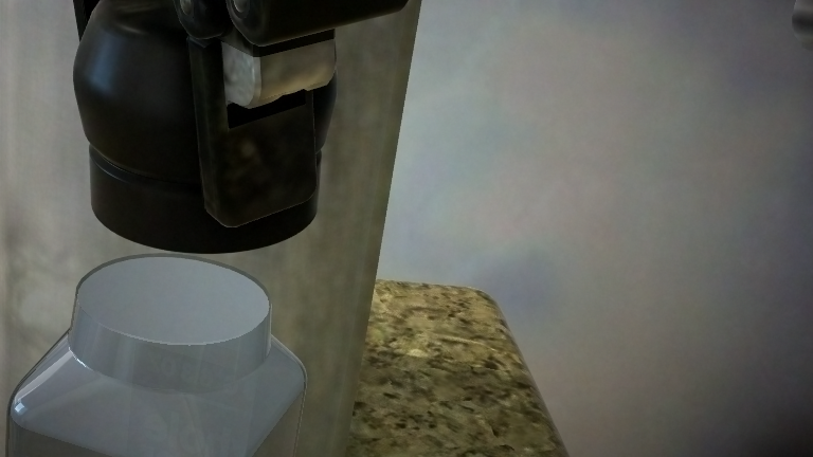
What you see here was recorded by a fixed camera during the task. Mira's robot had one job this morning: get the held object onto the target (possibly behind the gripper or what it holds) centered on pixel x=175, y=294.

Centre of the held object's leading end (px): (206, 203)
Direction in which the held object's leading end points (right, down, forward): [-0.10, 0.89, 0.44]
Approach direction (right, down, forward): [-0.16, 0.91, 0.38]
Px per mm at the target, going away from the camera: 2.1
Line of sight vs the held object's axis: 64 degrees
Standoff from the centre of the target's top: 22.2 mm
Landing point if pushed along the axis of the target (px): (196, 295)
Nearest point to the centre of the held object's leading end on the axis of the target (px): (185, 201)

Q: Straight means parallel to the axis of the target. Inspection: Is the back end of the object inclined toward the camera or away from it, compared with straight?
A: The back end is inclined 3° toward the camera.

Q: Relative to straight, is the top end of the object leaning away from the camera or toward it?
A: It leans 3 degrees toward the camera.

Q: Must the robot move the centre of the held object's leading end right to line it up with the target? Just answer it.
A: No

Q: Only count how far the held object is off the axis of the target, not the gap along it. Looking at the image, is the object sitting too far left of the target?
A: No

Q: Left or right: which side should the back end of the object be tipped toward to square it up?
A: Right
